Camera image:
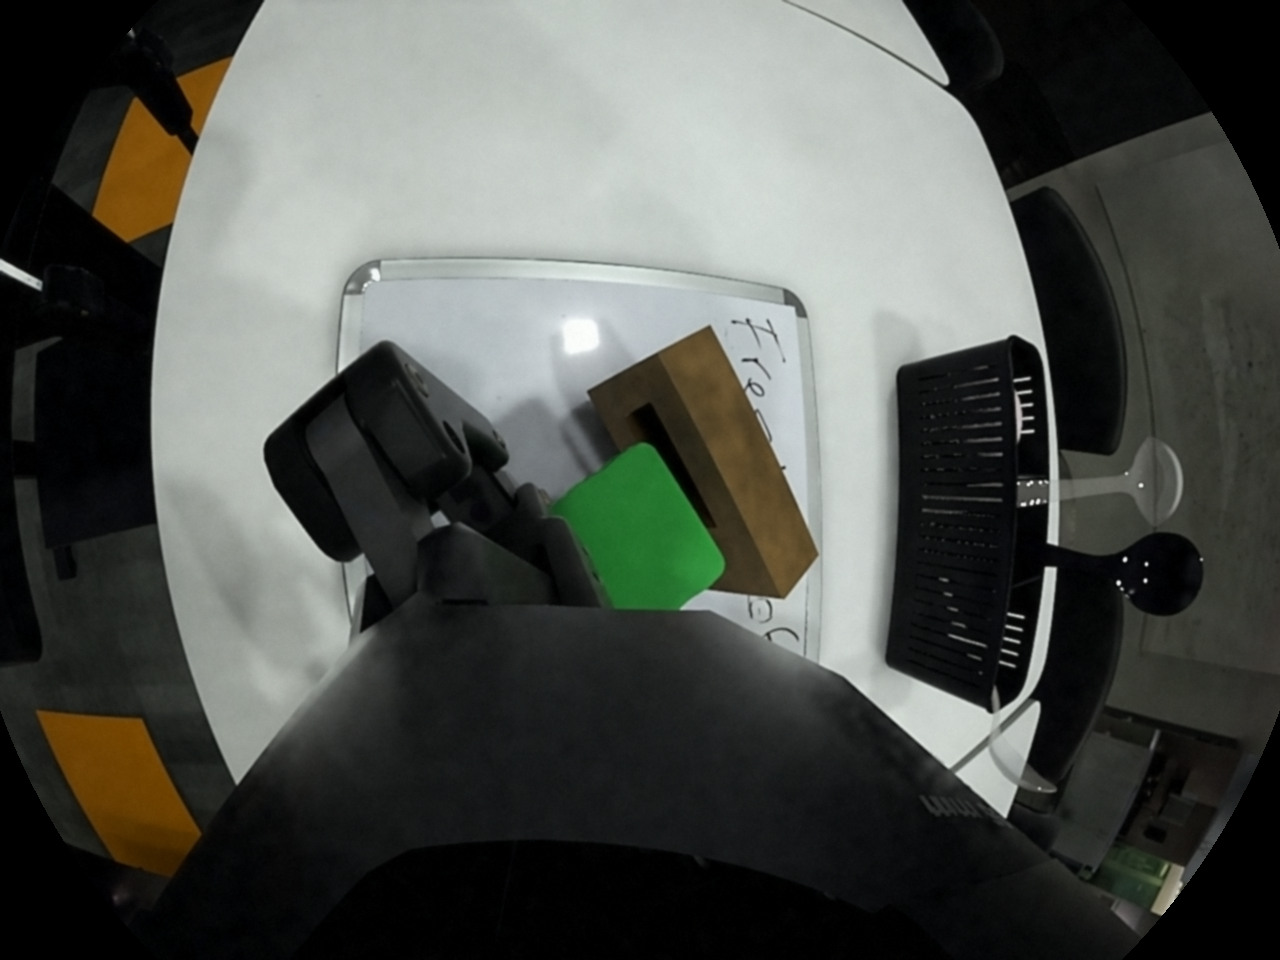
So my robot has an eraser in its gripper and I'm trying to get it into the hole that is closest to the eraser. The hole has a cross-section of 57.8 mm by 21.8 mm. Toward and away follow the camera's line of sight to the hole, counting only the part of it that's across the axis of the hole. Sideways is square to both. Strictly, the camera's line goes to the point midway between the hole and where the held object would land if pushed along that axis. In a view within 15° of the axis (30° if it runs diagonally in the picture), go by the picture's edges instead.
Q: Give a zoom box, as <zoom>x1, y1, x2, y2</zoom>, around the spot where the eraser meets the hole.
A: <zoom>570, 270, 880, 580</zoom>
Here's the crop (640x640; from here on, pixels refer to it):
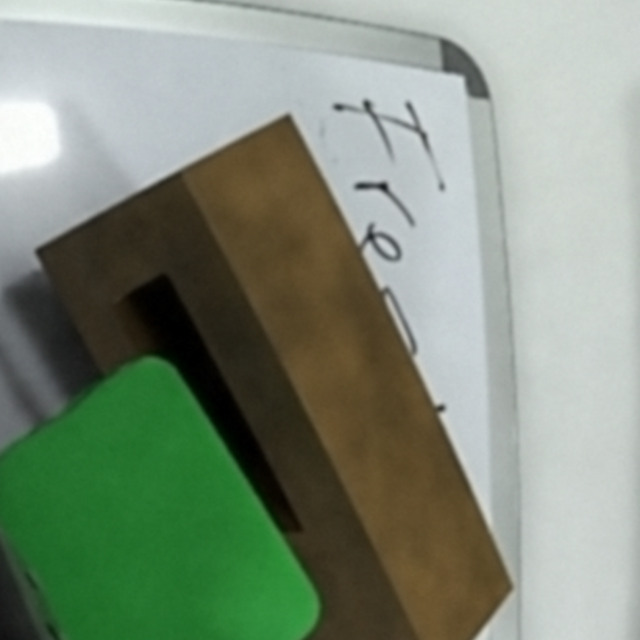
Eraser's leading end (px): (229, 481)
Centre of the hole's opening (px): (204, 413)
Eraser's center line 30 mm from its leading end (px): (91, 583)
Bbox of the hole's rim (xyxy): [106, 273, 305, 534]
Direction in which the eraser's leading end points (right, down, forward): [0.79, -0.56, 0.24]
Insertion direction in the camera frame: [0.69, -0.52, 0.51]
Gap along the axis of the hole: 15.8 mm
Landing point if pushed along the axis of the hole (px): (284, 434)
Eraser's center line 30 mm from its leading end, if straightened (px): (108, 584)

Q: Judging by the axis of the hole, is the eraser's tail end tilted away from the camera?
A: Yes

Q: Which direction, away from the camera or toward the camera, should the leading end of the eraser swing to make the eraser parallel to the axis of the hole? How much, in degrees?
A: Away, 17°

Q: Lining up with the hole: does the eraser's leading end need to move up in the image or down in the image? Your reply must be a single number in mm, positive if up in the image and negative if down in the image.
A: +12.7

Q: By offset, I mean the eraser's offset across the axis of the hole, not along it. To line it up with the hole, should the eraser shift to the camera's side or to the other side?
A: the other side

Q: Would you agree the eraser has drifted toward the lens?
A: Yes

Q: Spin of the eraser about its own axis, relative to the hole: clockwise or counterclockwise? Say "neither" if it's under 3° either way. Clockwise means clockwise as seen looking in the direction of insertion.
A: Counterclockwise

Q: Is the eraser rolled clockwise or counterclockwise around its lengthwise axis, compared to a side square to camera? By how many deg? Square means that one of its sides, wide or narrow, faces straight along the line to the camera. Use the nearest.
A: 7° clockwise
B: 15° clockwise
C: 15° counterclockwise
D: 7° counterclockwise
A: B
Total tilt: 17°
